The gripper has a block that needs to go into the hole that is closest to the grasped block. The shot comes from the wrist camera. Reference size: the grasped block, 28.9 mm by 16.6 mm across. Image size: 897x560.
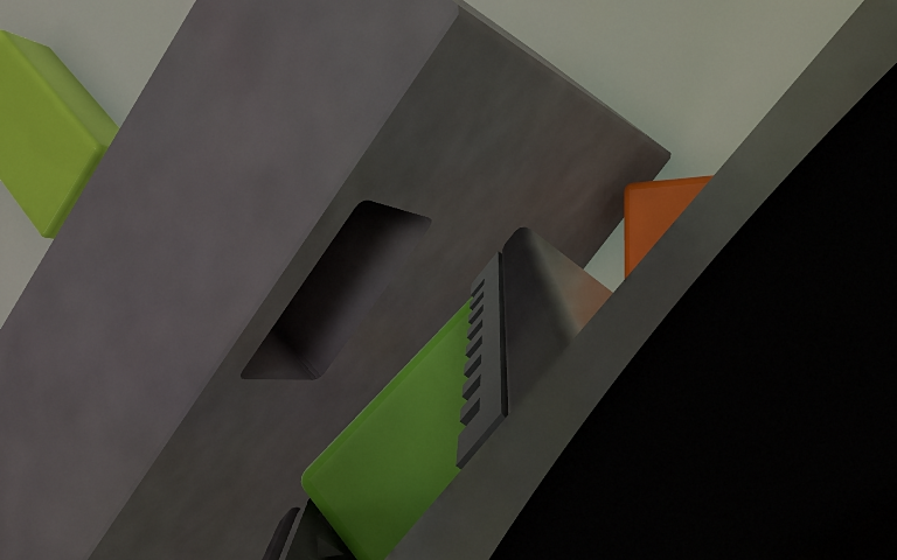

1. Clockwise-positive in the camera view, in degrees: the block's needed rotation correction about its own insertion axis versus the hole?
-13°

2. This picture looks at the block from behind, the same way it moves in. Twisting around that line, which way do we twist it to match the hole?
Counterclockwise.

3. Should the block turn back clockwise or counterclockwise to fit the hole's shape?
counterclockwise

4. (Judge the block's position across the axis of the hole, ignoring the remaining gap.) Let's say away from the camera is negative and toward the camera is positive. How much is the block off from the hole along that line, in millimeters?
+17.3 mm

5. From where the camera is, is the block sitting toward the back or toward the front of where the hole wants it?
front
